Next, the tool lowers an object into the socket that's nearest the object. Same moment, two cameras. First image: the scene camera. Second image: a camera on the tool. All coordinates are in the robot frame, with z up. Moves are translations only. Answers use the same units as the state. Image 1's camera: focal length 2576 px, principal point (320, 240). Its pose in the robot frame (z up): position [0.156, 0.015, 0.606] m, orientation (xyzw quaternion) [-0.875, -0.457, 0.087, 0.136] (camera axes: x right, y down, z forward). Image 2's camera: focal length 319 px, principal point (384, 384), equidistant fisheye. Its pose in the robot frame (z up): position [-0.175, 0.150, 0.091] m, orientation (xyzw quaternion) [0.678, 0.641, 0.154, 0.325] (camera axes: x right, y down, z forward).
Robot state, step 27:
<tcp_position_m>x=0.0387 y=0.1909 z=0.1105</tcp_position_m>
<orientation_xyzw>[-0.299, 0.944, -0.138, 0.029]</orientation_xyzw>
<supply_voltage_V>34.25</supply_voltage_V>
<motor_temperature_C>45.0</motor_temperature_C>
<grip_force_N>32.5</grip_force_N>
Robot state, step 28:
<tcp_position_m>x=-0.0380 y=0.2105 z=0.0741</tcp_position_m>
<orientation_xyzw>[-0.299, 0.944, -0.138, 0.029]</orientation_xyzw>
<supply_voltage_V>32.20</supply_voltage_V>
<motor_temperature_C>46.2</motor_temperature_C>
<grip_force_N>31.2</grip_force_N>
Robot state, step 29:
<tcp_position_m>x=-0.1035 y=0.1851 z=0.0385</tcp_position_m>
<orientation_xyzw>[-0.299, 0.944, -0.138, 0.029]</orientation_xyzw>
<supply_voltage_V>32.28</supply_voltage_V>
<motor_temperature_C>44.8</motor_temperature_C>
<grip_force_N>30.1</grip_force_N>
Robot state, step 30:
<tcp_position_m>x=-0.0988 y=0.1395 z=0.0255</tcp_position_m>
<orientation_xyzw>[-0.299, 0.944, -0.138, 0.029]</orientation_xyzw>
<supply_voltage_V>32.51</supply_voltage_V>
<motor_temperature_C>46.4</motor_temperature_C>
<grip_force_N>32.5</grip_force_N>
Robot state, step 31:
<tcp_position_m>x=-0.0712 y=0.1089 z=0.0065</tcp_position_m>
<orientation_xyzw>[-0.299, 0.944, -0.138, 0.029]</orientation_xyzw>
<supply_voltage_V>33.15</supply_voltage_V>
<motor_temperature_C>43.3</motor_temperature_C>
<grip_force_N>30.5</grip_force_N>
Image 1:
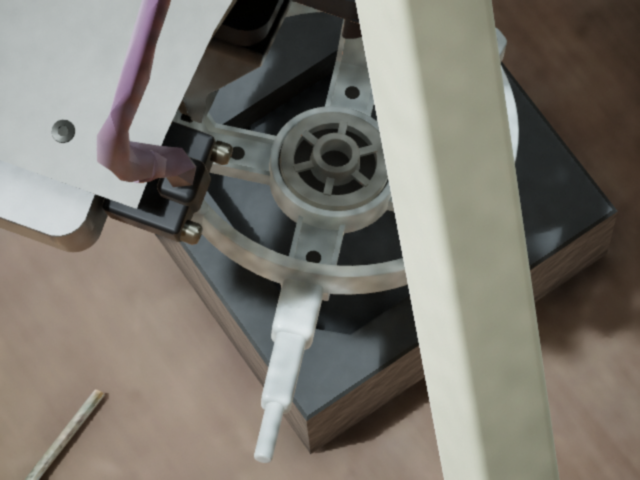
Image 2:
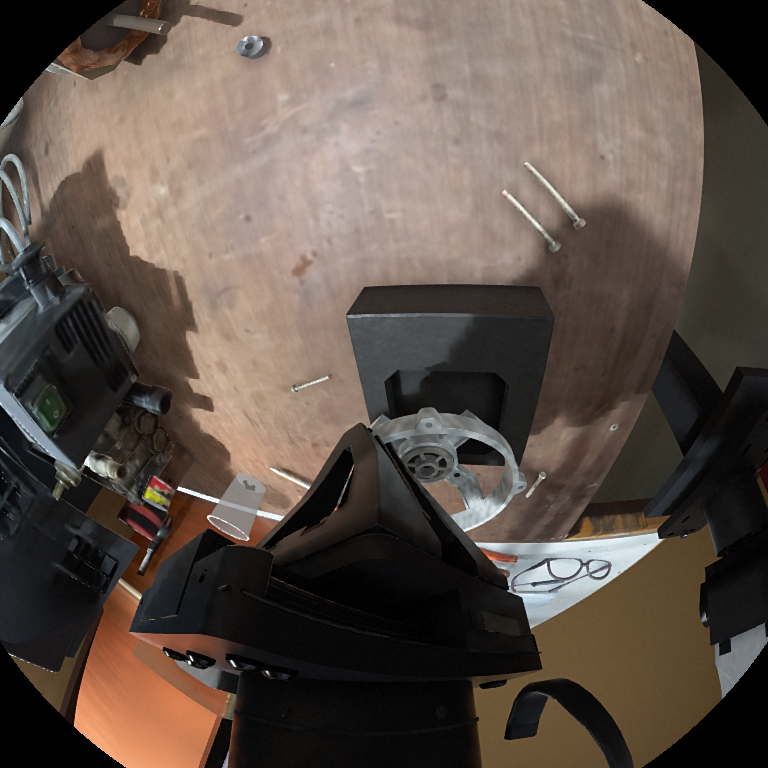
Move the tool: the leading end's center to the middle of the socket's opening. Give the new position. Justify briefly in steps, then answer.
Now at x=-0.0712 y=0.1089 z=0.0065
Move by x=-0.0033 y=0.0093 z=-0.0246
x: -0.0712 - 0.0033 = -0.0745
y: 0.1089 + 0.0093 = 0.1182
z: 0.0065 - 0.0246 = -0.0181
So: x=-0.0745 y=0.1182 z=-0.0181
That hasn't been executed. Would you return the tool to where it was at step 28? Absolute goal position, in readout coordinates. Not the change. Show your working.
Now at x=-0.0712 y=0.1089 z=0.0065
Move by x=0.0332 y=0.1016 z=0.0676
x: -0.0712 + 0.0332 = -0.0380
y: 0.1089 + 0.1016 = 0.2105
z: 0.0065 + 0.0676 = 0.0741
So: x=-0.0380 y=0.2105 z=0.0741
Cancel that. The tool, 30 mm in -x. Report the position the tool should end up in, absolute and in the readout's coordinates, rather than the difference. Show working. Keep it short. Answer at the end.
Now at x=-0.0712 y=0.1089 z=0.0065
Move by x=-0.0300 y=0.0000 z=0.0000
x: -0.0712 - 0.0300 = -0.1012
y: 0.1089 + 0.0000 = 0.1089
z: 0.0065 + 0.0000 = 0.0065
So: x=-0.1012 y=0.1089 z=0.0065
